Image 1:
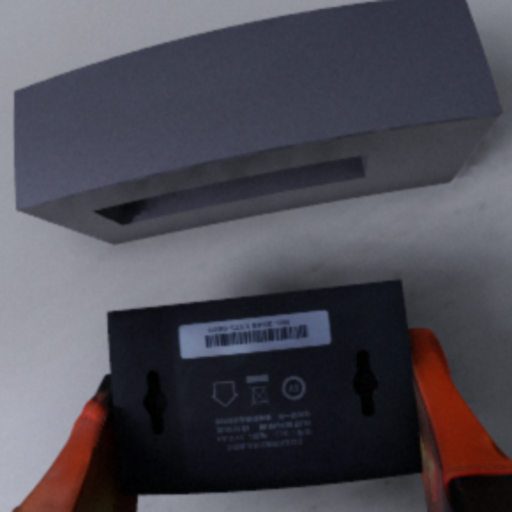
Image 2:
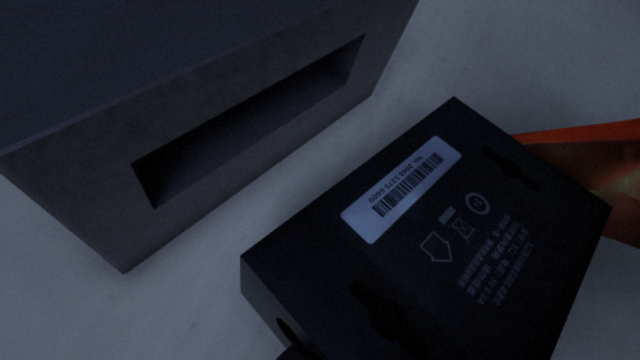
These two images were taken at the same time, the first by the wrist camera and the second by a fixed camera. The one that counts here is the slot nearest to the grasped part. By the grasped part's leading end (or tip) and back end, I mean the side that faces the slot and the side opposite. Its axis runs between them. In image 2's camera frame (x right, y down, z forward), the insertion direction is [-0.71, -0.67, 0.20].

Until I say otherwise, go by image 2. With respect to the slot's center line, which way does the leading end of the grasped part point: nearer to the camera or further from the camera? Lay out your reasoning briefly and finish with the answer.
Leading end at [361, 180]
50 mm back along its center line: [520, 322]
If it were straight, that would be at [510, 316]
The difference has a component of 11.8 px nearer to the camera
At about 2.18 px/mm, that's 11.8 / 2.18 = 5.4 mm
Its back end leans asin(5.4 / 50) = 6° that way, so its leading end points further from the camera
So: Further
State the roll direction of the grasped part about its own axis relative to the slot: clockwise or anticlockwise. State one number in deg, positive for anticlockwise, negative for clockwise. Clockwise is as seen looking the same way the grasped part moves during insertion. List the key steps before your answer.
Across its leading end, its midline runs from [240, 276] to [436, 121]
Matched to the slot, that would run from [240, 279] to [439, 117]
So it's rolled about 3° clockwise
So: -3
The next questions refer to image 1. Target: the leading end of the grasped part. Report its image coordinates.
[254, 302]
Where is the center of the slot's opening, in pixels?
[232, 191]
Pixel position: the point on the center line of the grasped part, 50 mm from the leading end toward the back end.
[271, 474]
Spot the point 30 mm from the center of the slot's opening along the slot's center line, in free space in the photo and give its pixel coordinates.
[247, 288]
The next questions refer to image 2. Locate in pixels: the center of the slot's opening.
[271, 111]
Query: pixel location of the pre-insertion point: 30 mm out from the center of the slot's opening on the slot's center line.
[343, 178]
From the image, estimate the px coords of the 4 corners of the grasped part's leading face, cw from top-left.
[239, 255], [453, 95], [421, 143], [240, 292]
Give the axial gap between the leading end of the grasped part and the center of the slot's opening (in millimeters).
34.4 mm
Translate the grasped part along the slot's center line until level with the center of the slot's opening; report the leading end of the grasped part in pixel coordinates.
[277, 103]
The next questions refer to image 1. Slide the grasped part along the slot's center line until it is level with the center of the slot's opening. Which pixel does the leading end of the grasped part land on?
[236, 188]
